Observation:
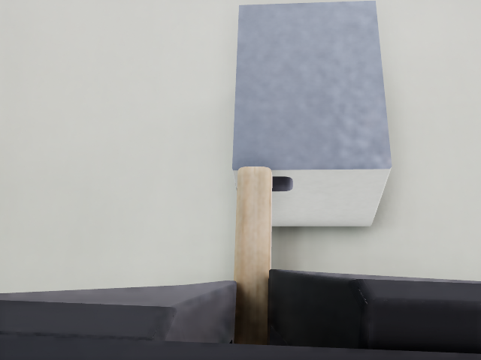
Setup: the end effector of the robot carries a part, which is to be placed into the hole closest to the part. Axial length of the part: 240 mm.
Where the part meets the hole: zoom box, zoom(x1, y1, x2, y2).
zoom(120, 100, 330, 310)
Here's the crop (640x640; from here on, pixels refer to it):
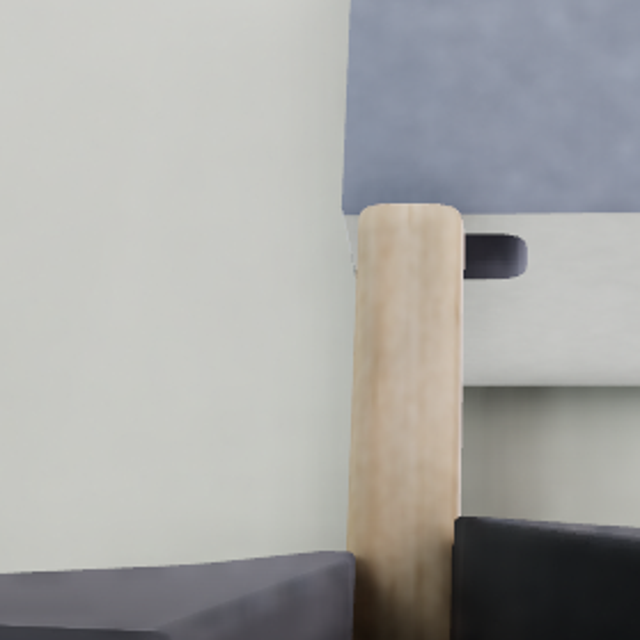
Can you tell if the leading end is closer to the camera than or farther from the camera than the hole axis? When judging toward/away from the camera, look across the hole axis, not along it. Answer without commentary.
closer
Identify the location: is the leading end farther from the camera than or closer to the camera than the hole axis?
closer
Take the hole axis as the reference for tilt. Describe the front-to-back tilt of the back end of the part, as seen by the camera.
Leaning away from the camera
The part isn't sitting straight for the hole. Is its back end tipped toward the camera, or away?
Away
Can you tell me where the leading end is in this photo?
(411, 220)
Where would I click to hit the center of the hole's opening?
(473, 257)
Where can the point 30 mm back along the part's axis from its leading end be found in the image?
(401, 633)
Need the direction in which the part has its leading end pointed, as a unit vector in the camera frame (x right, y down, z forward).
[0.03, -0.93, 0.37]
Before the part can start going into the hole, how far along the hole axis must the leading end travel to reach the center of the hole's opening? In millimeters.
0.7 mm
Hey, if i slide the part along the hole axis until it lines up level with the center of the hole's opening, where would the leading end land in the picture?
(412, 212)
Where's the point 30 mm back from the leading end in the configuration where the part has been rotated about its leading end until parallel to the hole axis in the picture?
(403, 627)
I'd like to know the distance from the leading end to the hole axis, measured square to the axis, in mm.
8.8 mm
